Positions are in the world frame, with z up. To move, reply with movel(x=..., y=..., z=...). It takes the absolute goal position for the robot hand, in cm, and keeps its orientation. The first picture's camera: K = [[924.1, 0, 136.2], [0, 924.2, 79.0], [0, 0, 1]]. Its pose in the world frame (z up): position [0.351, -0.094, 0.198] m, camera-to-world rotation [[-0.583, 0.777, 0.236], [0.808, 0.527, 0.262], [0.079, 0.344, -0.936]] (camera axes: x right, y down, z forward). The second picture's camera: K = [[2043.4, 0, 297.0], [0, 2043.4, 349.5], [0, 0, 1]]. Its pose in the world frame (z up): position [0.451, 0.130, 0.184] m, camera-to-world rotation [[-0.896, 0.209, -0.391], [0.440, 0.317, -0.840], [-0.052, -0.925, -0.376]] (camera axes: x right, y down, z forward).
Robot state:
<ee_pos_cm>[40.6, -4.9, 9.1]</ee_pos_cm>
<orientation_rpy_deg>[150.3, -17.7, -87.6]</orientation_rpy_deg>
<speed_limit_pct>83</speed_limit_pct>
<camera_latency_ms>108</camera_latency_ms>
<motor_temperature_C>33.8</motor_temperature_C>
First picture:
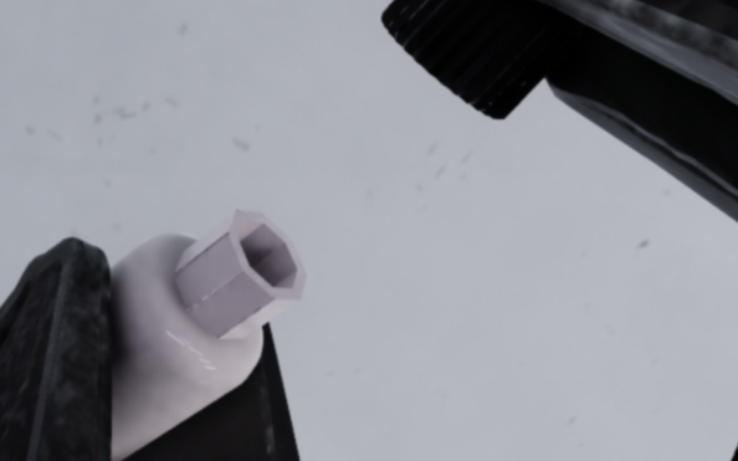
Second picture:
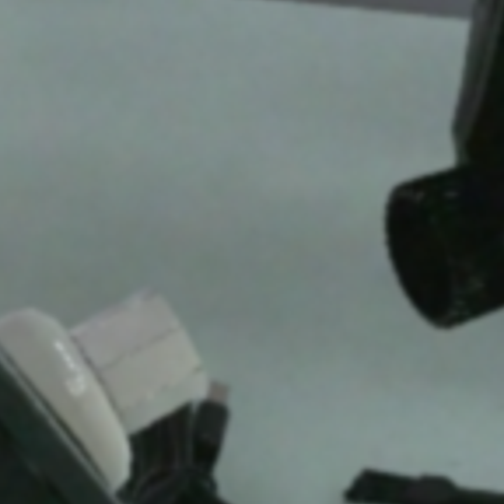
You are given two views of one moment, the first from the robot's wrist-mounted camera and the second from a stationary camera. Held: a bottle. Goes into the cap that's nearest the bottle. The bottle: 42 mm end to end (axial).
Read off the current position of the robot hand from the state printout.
[40.6, -4.9, 9.1]
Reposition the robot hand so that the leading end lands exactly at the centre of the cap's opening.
movel(x=37.8, y=-4.9, z=9.4)
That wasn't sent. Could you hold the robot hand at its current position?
movel(x=40.6, y=-4.9, z=9.1)
